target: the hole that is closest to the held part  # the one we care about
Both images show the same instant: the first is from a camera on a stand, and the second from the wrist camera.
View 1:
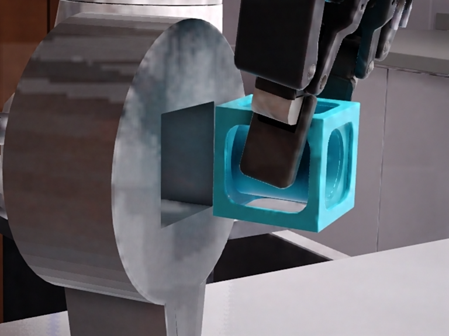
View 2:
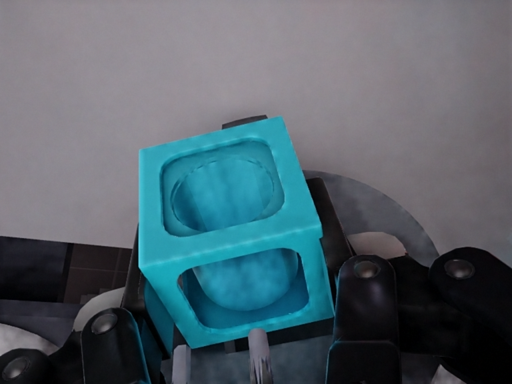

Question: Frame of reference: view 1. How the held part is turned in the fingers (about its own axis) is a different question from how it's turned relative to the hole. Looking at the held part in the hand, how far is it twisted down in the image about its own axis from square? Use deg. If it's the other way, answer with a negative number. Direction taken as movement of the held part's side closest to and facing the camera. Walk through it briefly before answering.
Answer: Across its leading end, its midline runs from x=234, y=205 to x=238, y=96
Square in the fingers, that would run from x=233, y=206 to x=239, y=96
So it's rolled about 2° down in the image
So: 2
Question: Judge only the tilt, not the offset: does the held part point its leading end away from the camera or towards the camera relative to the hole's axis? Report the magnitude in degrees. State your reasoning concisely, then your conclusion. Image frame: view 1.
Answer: If it were straight, the held part would be seen about 66° from end-on
It's seen about 67° from end-on
Its rear end leans 67 - 66 = 1° away from the camera, so its leading end points towards the camera
So: Towards, 1°
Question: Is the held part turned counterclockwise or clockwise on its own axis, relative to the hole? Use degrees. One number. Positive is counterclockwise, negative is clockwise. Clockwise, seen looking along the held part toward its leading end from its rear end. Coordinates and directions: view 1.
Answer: 1
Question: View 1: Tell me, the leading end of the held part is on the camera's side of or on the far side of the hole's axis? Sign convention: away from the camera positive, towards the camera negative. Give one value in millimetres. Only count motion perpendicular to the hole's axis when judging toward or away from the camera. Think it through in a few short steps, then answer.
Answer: View 1: leading end at x=236, y=151, hole at x=188, y=162
View 2: leading end at x=250, y=273, hole at x=280, y=283
Let g be the gap along the axis, d the offset away from view 1's camera, and s the offset downward in view 1
s ≈ -6.8 mm
In view 1 it looks 19.0 mm out along the axis: 0.89 g + 0.45 d = 19.0
In view 2 it looks -9.0 mm across the axis (right is positive): -0.97 d + 0.25 s = -9.0
Solving: g = 17.5 mm, d = 7.5 mm
So: 7.5
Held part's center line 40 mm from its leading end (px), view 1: x=328, y=164
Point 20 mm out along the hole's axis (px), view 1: x=232, y=168
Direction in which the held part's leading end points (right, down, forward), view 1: [-0.91, -0.13, 0.40]
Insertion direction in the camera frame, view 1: [-0.90, -0.11, 0.42]
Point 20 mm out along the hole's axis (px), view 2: x=272, y=252
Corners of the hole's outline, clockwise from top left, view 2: x=213, y=245, x=325, y=220, x=361, y=328, x=225, y=358
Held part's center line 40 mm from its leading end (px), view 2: x=222, y=193
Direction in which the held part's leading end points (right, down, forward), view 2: [0.18, 0.67, 0.71]
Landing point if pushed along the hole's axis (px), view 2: x=258, y=299
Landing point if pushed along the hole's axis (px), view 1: x=198, y=147
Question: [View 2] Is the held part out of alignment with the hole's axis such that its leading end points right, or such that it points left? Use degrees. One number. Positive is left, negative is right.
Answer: -1
